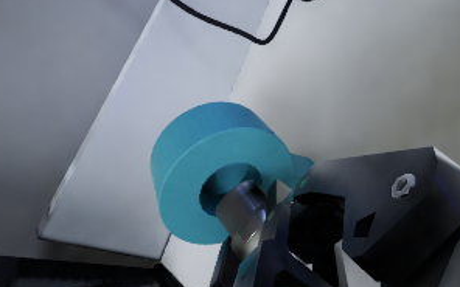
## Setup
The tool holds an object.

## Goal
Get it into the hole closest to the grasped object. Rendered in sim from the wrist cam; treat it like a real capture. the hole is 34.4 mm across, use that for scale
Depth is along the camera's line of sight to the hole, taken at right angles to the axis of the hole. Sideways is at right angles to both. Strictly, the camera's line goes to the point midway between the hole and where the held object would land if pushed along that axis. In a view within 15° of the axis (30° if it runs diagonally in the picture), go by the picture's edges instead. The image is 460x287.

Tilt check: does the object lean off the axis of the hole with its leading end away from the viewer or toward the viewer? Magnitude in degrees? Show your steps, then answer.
If it were straight, the object would be seen about 46° from end-on
It's seen about 69° from end-on
Its tail end leans 69 - 46 = 23° away from the viewer, so its leading end points toward the viewer
Final answer: 23° toward
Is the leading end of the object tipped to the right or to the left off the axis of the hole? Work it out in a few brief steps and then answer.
Leading end at [235, 197]
20 mm back along its center line: [260, 228]
If it were straight, that would be at [251, 226]
The difference has a component of 7.5 px to the right
At about 2.2 px/mm, that's 7.5 / 2.2 = 3.4 mm
Its tail end leans asin(3.4 / 20) = 10° that way, so its leading end points to the left
Final answer: Left
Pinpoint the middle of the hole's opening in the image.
[231, 190]
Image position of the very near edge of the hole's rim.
[219, 168]
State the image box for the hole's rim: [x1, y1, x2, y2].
[199, 162, 261, 217]
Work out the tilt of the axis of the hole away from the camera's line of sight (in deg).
45
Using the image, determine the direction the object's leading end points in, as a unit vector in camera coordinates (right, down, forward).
[-0.63, -0.58, 0.51]
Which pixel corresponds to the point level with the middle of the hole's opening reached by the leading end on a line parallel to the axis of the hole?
[231, 191]
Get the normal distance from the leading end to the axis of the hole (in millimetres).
0.2
